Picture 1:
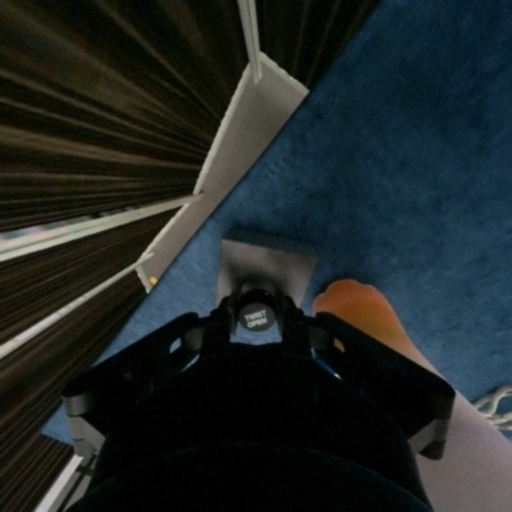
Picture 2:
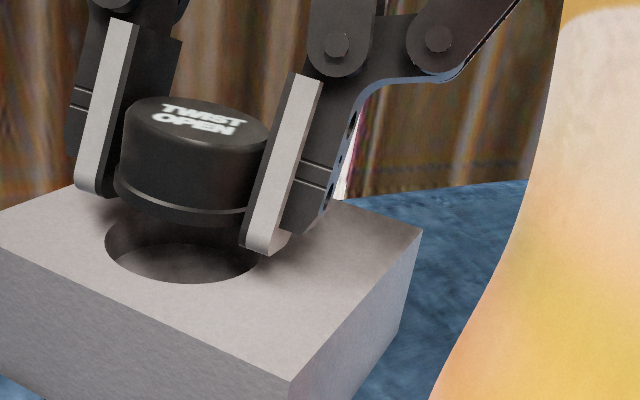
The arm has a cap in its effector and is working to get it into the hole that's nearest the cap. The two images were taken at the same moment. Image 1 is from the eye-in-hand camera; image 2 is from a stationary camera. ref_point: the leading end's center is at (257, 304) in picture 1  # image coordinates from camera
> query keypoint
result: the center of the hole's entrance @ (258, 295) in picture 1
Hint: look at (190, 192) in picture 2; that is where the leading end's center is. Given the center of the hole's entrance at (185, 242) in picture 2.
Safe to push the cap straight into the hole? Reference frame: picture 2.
Not yet. Swing the cap's tail end 5 degrees to the left, pivoting on its leading end. Then slide it straight in.
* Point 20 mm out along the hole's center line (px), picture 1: (256, 310)
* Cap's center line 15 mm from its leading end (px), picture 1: (257, 316)
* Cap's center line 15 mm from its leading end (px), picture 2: (202, 128)
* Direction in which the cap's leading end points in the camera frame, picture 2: [-0.24, 0.90, 0.37]
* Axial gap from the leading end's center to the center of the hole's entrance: 12.6 mm
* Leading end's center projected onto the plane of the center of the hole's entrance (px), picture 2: (186, 242)
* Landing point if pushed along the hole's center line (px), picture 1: (258, 295)
